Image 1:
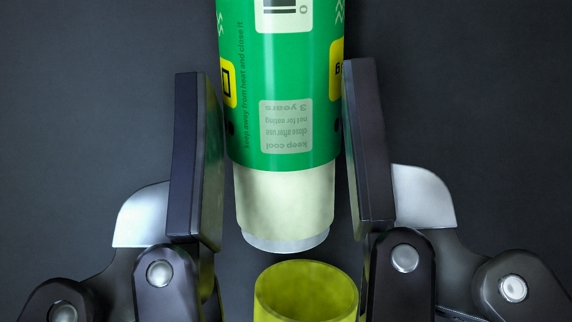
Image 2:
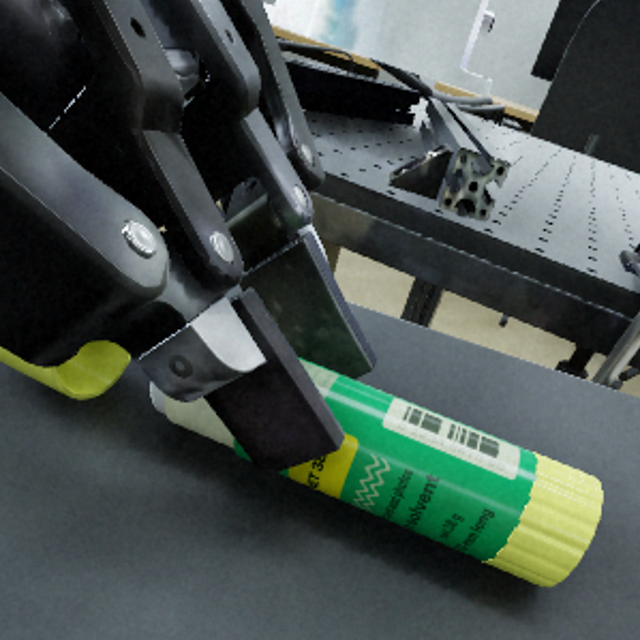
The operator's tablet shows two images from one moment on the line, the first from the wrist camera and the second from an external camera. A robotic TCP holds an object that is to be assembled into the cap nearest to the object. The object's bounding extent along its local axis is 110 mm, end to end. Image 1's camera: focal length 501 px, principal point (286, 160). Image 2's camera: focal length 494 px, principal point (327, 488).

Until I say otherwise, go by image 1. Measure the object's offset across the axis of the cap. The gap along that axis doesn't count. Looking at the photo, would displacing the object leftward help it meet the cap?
No
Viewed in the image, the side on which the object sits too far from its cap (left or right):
Left
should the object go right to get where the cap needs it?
yes
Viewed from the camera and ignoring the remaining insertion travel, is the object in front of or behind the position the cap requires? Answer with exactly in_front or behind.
behind
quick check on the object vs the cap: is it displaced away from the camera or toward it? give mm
away from the camera, 1 mm
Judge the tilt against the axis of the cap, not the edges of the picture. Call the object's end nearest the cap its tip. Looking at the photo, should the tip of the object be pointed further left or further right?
It should be pointed further left.
